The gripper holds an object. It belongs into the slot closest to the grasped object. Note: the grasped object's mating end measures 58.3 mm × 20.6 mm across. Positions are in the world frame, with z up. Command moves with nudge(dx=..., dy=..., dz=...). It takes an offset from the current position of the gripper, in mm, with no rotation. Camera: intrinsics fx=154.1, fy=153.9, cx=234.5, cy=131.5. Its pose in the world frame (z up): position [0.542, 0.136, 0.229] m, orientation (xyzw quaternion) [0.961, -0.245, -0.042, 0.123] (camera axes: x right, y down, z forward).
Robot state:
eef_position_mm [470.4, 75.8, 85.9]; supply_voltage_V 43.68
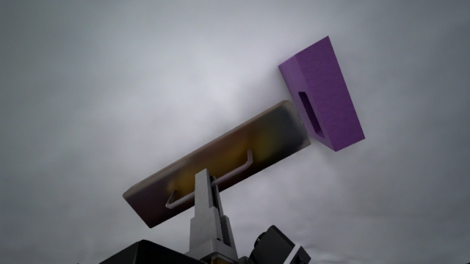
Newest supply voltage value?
43.68 V
